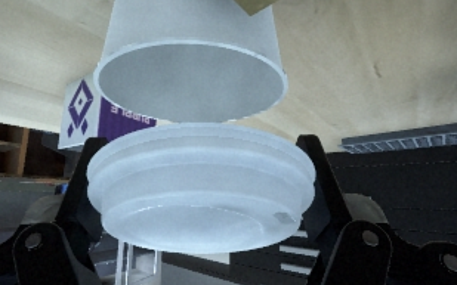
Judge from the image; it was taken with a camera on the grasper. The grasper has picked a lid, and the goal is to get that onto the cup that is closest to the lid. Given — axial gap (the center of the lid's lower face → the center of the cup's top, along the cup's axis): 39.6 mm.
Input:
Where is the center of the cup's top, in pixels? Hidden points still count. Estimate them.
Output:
(192, 97)
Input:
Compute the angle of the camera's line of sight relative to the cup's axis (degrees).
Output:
67
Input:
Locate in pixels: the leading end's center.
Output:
(201, 192)
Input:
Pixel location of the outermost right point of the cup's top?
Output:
(282, 99)
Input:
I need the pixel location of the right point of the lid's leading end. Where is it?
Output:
(306, 194)
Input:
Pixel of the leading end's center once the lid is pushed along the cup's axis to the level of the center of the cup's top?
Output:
(203, 97)
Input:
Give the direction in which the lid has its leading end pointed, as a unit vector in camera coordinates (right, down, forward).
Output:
[0.00, -0.82, 0.57]
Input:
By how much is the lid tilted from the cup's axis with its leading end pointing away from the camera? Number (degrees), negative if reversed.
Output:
+24
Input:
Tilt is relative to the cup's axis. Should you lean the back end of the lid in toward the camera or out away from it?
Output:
away
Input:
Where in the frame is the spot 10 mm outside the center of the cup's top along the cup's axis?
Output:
(191, 119)
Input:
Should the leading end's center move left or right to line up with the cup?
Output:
Left
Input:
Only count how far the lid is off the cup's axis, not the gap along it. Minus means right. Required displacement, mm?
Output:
5 mm
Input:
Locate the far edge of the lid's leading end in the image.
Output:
(199, 225)
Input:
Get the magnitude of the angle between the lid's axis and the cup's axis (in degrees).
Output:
24
